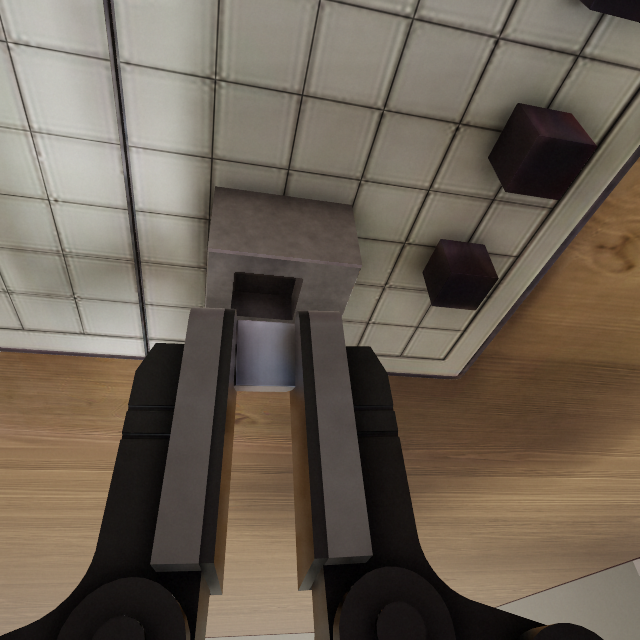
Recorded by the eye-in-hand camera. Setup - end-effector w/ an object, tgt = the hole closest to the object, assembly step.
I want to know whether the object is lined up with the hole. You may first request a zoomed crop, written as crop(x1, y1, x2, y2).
crop(150, 180, 340, 370)
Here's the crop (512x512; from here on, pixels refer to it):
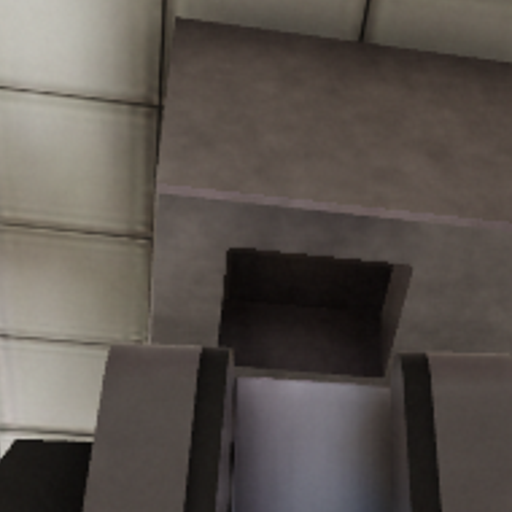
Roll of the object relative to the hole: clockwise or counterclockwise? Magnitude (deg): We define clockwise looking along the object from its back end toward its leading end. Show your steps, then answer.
Across its leading end, its midline runs from [221, 394] to [389, 404]
Matched to the hole, that would run from [220, 396] to [391, 402]
So it's rolled about 6° clockwise
So: clockwise, 6°
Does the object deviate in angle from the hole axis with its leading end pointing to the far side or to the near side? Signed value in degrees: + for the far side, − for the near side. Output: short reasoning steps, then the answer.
If it were straight, the object would be seen about 52° from end-on
It's seen about 78° from end-on
Its back end leans 78 - 52 = 26° to the far side, so its leading end points to the near side
So: -26
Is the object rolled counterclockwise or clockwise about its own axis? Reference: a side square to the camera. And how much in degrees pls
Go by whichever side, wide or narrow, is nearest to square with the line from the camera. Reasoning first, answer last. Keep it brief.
Across its leading end, its midline runs from [221, 394] to [389, 404]
Square to the camera, that would run from [220, 398] to [392, 400]
So it's rolled about 12° clockwise
So: clockwise, 12°
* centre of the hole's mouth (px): [311, 316]
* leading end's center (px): [307, 399]
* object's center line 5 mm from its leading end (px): [305, 475]
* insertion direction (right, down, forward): [-0.07, -0.78, 0.63]
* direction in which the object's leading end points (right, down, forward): [-0.01, -0.97, 0.23]
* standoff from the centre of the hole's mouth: 7.3 mm
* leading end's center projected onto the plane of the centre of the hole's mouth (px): [308, 316]
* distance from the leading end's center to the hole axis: 0.2 mm
